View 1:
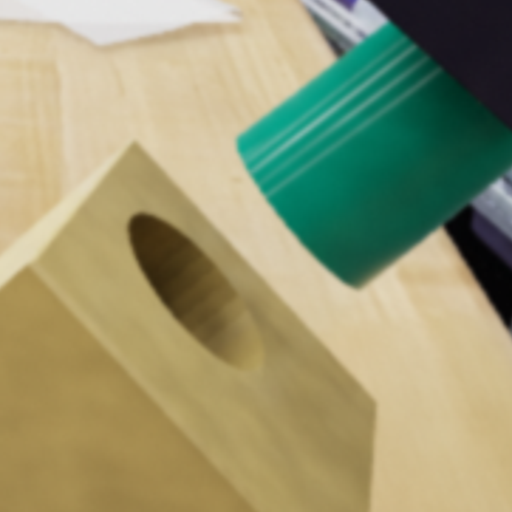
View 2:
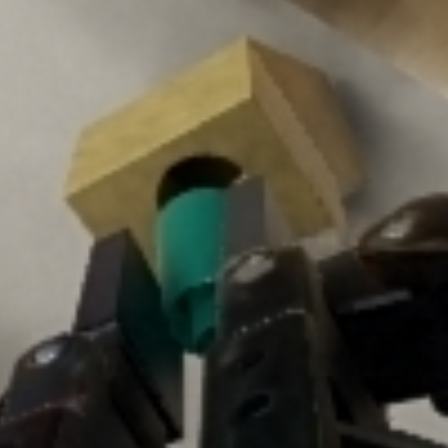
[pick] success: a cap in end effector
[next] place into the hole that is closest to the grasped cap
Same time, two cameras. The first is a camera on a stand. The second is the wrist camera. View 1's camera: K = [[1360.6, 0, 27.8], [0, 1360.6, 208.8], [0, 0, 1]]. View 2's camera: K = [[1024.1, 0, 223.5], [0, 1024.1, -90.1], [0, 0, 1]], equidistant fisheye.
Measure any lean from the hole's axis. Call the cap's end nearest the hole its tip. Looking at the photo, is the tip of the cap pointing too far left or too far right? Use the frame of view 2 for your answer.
It's pointing too far left.
